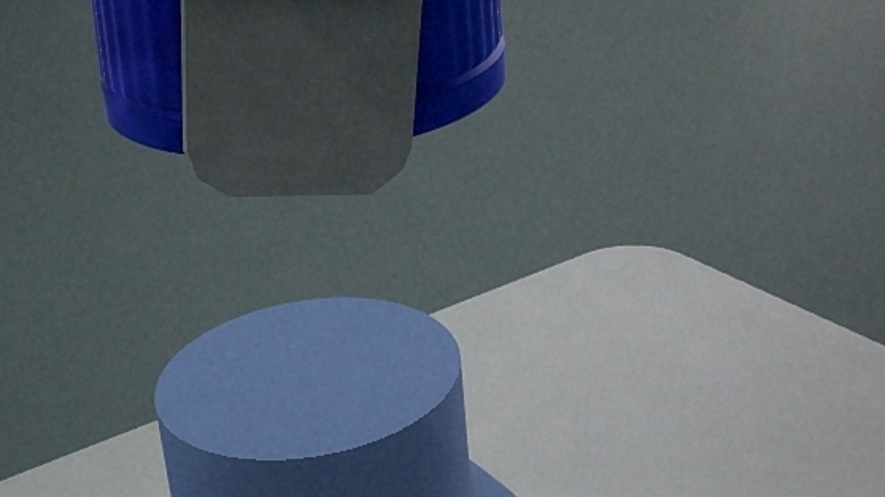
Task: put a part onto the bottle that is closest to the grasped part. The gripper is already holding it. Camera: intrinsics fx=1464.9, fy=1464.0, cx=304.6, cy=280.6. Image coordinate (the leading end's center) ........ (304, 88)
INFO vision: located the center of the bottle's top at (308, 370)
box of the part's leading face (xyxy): [105, 31, 506, 160]
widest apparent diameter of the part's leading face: 402 px
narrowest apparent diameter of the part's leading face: 124 px
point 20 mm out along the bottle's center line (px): (283, 205)
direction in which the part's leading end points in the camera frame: [0.09, 0.90, 0.43]
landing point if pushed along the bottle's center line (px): (341, 364)
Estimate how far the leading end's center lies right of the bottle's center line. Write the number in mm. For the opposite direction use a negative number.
4
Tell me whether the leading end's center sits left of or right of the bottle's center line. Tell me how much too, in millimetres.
right, 4 mm
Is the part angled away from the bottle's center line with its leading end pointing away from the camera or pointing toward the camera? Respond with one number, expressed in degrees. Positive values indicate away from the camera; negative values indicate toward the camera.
-1
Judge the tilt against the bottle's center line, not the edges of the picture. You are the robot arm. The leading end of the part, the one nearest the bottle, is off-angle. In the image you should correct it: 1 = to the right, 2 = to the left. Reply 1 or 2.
1
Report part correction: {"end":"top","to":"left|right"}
{"end":"top","to":"left"}
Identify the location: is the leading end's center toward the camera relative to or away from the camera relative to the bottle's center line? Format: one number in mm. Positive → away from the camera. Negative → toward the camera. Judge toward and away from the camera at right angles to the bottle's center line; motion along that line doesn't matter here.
0
